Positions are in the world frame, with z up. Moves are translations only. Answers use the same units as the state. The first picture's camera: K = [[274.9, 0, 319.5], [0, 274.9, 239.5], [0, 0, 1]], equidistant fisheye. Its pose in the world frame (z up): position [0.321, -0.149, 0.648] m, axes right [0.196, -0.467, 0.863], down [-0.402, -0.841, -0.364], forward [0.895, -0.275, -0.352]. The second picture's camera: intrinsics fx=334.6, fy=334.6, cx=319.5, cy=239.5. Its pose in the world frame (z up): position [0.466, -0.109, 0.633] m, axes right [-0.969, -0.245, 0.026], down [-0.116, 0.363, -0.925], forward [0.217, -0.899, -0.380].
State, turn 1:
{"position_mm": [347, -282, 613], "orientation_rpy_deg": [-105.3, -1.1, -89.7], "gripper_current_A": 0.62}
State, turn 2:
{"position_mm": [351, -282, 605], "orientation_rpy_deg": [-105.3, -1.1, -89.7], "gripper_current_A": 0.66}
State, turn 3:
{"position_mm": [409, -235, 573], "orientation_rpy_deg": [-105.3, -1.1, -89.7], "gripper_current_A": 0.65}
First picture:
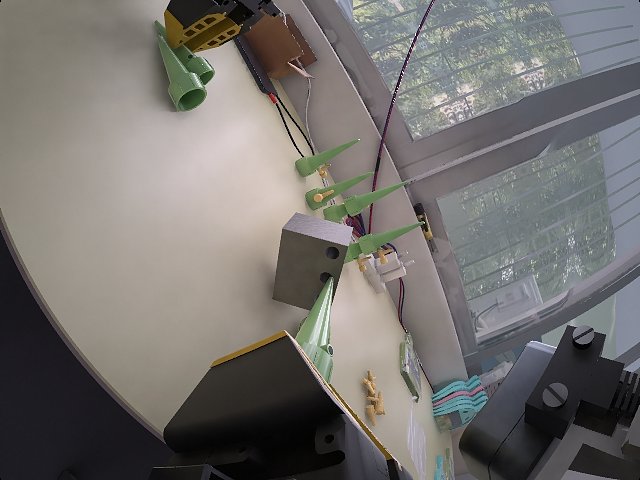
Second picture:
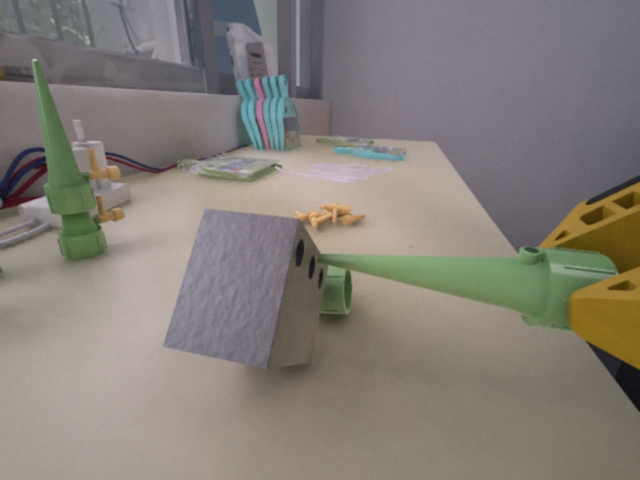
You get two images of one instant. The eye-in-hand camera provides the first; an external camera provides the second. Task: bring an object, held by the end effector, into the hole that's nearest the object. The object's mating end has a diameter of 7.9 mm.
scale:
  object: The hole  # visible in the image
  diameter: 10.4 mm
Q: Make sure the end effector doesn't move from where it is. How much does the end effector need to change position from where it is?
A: [0, 0, 0]
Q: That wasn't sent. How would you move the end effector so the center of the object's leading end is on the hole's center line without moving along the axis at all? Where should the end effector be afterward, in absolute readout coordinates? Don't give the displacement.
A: [409, -234, 569]
